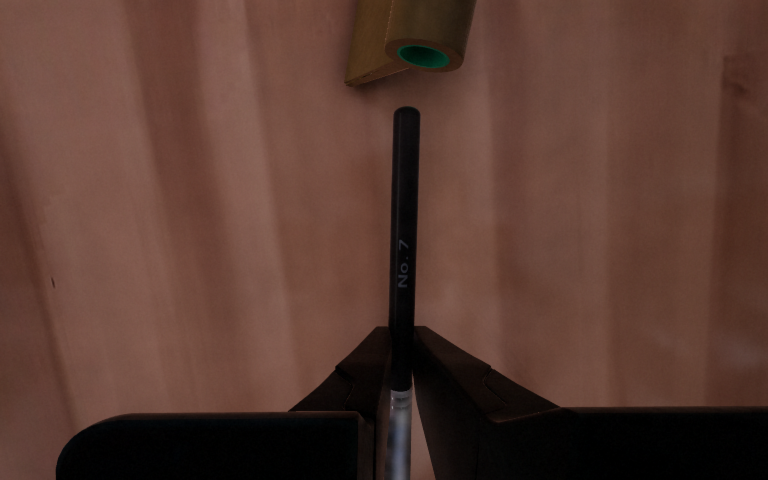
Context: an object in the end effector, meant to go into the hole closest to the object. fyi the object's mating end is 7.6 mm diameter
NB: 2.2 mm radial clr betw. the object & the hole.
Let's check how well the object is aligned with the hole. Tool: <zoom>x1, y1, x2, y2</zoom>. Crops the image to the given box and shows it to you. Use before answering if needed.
<zoom>320, 0, 550, 230</zoom>
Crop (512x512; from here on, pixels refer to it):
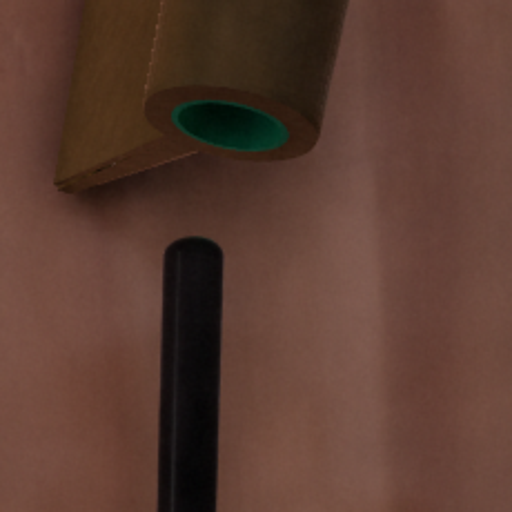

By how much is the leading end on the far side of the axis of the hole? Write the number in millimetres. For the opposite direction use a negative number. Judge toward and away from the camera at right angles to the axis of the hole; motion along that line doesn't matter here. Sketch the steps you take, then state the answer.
Leading end at [193, 236], hole at [229, 127]
Gap along the axis ≈ 12.3 mm
Pushed straight in, it lands at [216, 125]
Its miss has a component of 0.7 px away from the camera
Scale that way ≈ 3.43 px/mm
Offset = 0.7 / 3.43 = 0.2 mm
So: 0.2

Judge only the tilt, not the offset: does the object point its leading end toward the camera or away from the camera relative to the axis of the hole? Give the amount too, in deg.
Toward, 4 deg

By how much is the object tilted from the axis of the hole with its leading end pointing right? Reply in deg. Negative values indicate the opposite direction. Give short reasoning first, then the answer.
Leading end at [193, 236]
20 mm back along its center line: [189, 410]
If it were straight, that would be at [159, 407]
The difference has a component of 29.6 px right
At about 8.26 px/mm, that's 29.6 / 8.26 = 3.6 mm
Its tail end leans asin(3.6 / 20) = 10° that way, so its leading end points left
So: -10

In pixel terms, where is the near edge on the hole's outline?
[234, 105]

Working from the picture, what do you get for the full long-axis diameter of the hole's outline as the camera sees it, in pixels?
106 px

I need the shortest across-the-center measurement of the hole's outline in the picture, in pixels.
41 px

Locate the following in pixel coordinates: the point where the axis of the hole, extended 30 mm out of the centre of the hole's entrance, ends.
[176, 390]

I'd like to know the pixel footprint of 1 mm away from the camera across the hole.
3.4

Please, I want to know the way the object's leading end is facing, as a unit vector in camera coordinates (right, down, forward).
[0.01, -0.98, -0.22]
